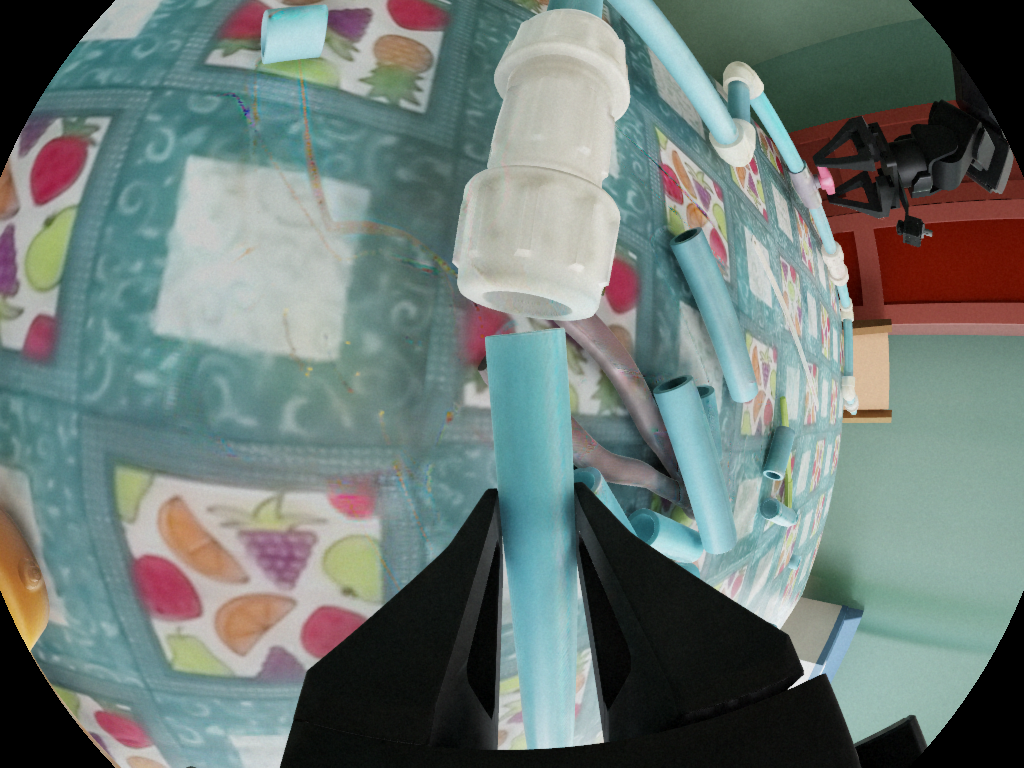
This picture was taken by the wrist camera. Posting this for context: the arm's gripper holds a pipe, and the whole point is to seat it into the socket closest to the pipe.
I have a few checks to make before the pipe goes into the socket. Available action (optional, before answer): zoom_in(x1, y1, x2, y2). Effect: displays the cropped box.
zoom_in(360, 160, 790, 590)
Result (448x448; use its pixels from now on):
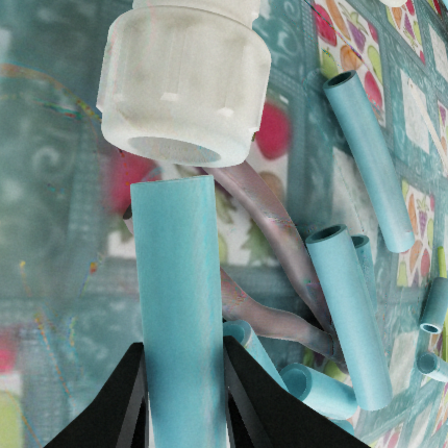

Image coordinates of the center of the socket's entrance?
[173, 150]

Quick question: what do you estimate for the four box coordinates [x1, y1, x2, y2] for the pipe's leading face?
[129, 173, 213, 180]

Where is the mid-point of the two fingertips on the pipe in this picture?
[183, 355]

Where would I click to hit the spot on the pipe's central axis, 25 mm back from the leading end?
[178, 275]

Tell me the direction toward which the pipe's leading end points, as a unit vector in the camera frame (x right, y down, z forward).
[-0.08, -0.99, -0.11]

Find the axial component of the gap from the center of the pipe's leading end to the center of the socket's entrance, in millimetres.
5

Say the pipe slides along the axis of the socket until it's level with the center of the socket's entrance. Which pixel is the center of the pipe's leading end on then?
[174, 156]

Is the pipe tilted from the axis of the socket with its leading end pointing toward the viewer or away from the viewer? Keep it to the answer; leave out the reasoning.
Toward

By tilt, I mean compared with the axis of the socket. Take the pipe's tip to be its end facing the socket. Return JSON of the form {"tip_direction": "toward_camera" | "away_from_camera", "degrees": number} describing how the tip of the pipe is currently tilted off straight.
{"tip_direction": "toward_camera", "degrees": 7}

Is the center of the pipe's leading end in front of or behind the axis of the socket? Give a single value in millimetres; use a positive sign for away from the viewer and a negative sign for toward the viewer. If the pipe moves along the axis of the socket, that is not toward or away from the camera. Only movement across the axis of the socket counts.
6

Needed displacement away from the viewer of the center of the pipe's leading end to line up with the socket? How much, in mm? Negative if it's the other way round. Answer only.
-6

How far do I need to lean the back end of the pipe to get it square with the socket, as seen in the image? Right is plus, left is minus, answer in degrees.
-14°

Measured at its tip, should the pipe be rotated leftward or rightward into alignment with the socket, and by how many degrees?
Rightward, 14°
